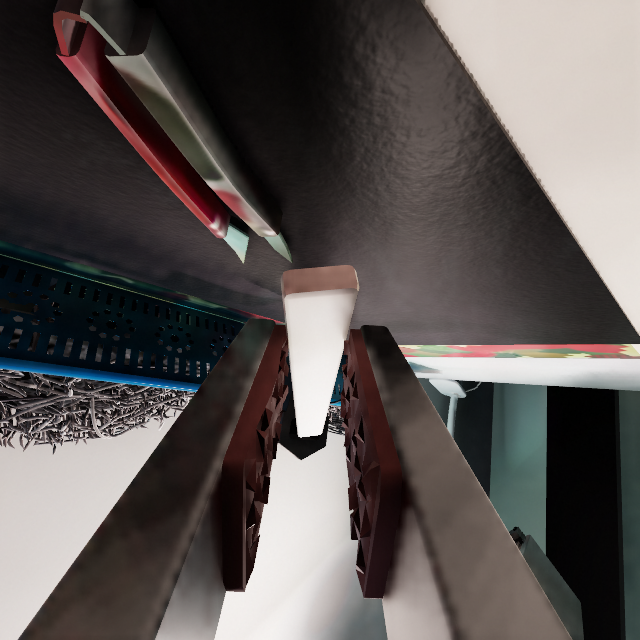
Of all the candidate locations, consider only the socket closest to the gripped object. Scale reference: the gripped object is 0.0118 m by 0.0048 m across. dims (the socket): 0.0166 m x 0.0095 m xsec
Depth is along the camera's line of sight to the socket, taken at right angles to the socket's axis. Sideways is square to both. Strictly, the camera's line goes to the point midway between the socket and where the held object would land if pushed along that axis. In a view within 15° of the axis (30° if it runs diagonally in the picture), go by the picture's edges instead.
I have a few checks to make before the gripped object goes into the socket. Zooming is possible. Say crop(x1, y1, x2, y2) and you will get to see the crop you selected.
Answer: crop(270, 360, 400, 490)
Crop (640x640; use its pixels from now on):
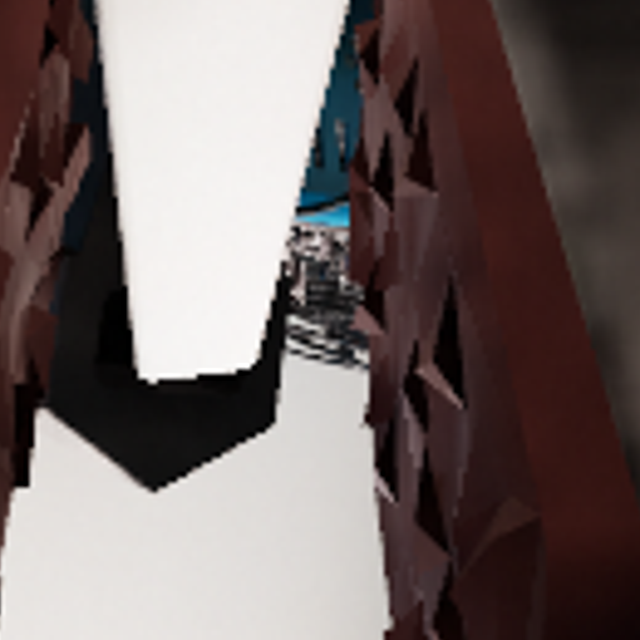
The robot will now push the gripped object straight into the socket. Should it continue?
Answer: No. Tilt the gripped object's rear end 9° toward the bottom of the picture and 28° further from the camera, pivoting on its leading end. Twist it 11° clockwise, as seen from its rear end. Then push it straight in.
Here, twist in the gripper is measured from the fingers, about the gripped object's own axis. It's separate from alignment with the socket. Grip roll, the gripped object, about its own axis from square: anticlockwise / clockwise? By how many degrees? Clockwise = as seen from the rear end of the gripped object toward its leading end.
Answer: anticlockwise, 10°
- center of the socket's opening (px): [174, 343]
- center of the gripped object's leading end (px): [195, 351]
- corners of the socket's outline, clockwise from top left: [105, 287], [253, 302], [242, 397], [91, 386]
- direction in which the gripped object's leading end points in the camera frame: [-0.04, 0.45, 0.89]
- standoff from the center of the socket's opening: 4 mm
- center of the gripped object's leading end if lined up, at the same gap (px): [191, 349]
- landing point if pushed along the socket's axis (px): [178, 345]
